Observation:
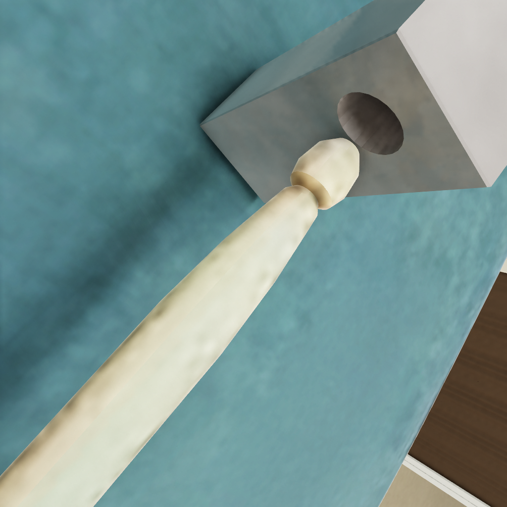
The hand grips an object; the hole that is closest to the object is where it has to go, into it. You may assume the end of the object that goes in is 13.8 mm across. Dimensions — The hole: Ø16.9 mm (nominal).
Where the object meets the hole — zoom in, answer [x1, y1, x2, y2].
[240, 60, 490, 310]
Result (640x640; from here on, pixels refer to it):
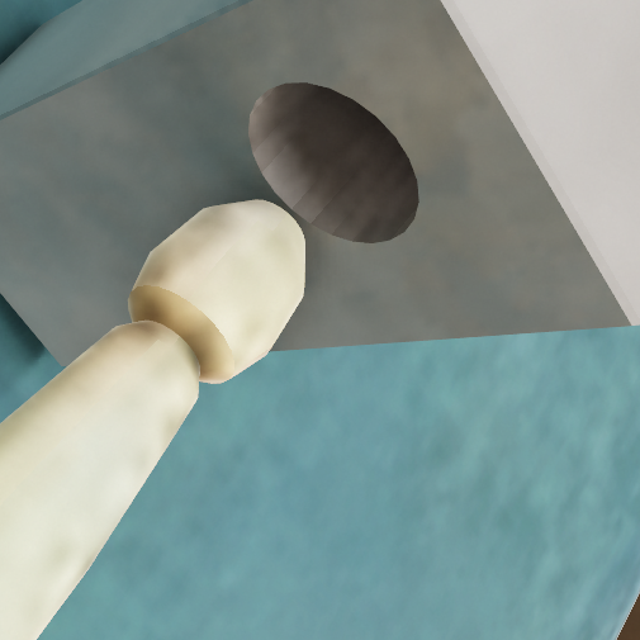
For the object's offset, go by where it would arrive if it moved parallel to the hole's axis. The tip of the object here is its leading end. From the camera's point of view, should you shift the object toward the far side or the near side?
The near side
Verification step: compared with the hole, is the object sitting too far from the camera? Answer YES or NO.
YES
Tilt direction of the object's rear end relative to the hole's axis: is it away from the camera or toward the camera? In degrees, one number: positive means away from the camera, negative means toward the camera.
-1
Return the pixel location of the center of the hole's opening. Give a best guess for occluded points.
(330, 166)
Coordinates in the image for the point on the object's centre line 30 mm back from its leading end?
(82, 447)
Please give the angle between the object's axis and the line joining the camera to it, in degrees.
56°
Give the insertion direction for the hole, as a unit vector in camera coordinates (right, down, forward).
[0.63, -0.72, 0.29]
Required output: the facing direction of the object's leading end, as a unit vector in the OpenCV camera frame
[0.63, -0.72, 0.30]
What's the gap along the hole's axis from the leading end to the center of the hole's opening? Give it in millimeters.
1.1 mm
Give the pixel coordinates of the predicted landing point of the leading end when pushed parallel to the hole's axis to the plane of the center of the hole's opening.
(290, 209)
